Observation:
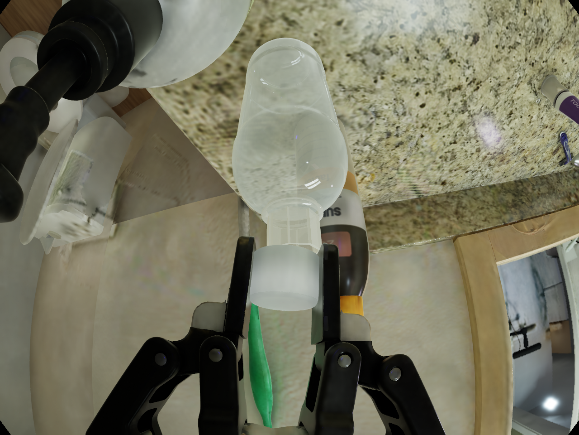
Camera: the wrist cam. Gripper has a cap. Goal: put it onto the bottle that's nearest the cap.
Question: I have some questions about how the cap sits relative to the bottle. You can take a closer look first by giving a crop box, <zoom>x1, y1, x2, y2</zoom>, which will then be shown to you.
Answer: <zoom>210, 210, 350, 350</zoom>
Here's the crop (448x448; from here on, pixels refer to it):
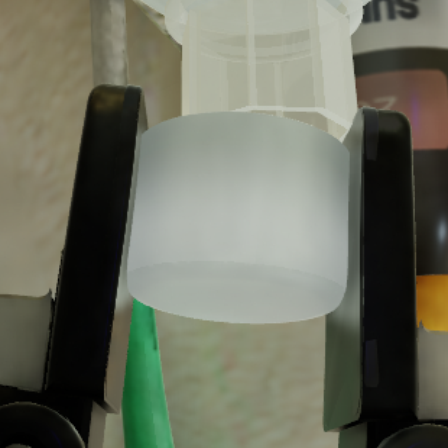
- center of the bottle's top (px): [269, 138]
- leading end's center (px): [242, 161]
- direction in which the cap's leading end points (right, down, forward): [0.05, -0.83, 0.56]
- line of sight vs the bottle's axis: 71°
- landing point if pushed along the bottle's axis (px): [242, 143]

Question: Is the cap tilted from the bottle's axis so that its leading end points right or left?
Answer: right

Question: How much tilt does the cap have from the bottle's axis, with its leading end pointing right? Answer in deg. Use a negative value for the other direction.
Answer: 5

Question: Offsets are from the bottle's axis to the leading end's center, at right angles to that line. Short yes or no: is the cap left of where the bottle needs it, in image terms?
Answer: Yes

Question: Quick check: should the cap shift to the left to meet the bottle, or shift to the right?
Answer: It should shift to the right.

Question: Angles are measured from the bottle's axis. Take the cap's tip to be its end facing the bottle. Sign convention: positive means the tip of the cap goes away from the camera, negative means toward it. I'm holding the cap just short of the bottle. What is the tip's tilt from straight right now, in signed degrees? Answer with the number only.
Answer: 6

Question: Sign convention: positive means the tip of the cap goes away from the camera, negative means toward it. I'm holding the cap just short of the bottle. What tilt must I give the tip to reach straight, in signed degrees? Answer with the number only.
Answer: -6

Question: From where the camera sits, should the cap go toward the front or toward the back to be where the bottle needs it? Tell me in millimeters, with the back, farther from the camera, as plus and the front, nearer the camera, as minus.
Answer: -1.5 mm
